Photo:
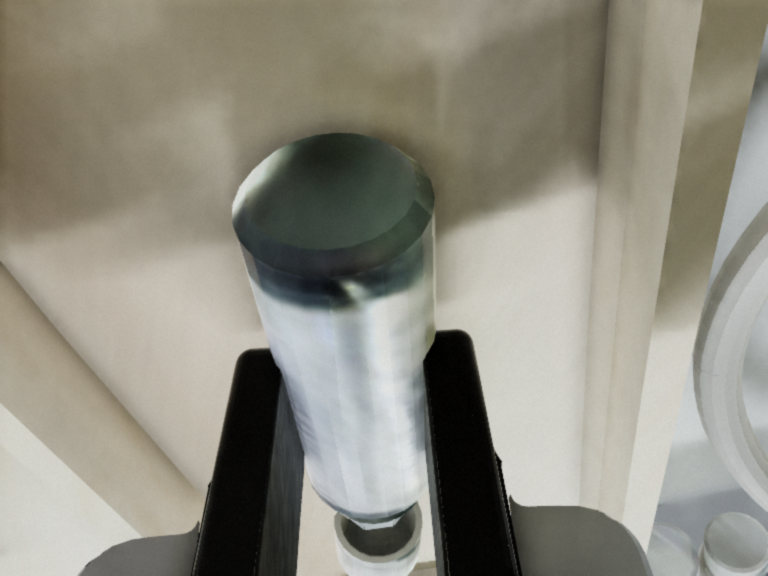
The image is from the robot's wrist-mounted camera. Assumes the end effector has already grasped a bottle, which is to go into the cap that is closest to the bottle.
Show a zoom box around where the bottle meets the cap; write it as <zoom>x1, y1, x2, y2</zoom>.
<zoom>170, 236, 510, 576</zoom>
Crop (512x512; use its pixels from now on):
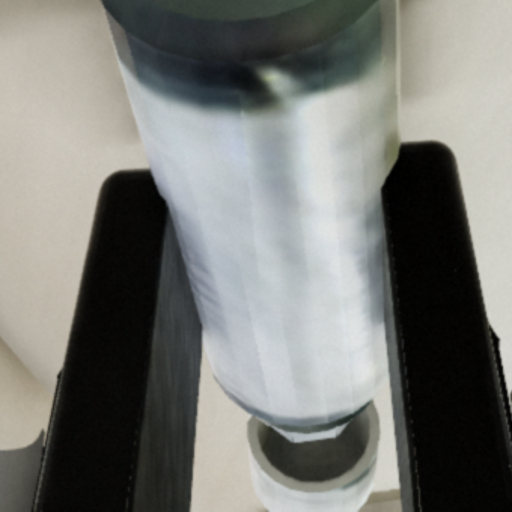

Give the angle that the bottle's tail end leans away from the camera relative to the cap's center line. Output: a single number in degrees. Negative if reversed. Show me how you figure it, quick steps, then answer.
Leading end at (309, 389)
50 mm back along its center line: (268, 138)
If it were straight, that would be at (309, 126)
The difference has a component of 11.0 px towards the camera
At about 8.93 px/mm, that's 11.0 / 8.93 = 1.2 mm
Its tail end leans asin(1.2 / 50) = 1° that way, so its leading end points away from the camera
So: -1

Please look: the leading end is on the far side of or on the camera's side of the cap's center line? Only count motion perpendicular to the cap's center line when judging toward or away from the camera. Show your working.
Leading end at (309, 389), cap at (313, 427)
Gap along the axis ≈ 15.2 mm
Pushed straight in, it lands at (309, 443)
Its miss has a component of 16.5 px towards the camera
Scale that way ≈ 7.29 px/mm
Offset = 16.5 / 7.29 = 2.3 mm
So: Camera's side

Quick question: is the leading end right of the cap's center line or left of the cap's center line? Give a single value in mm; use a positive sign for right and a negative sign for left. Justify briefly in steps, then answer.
Leading end at (309, 389), cap at (313, 427)
Gap along the axis ≈ 15.2 mm
Pushed straight in, it lands at (309, 443)
Its miss has a component of 4.2 px left
Scale that way ≈ 7.63 px/mm
Offset = 4.2 / 7.63 = 0.6 mm
So: -0.6

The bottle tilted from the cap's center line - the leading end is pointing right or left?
Right

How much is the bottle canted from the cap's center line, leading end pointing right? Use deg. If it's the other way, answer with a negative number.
4
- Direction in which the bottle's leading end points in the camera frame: [0.06, 0.65, 0.76]
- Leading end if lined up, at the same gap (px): (313, 372)
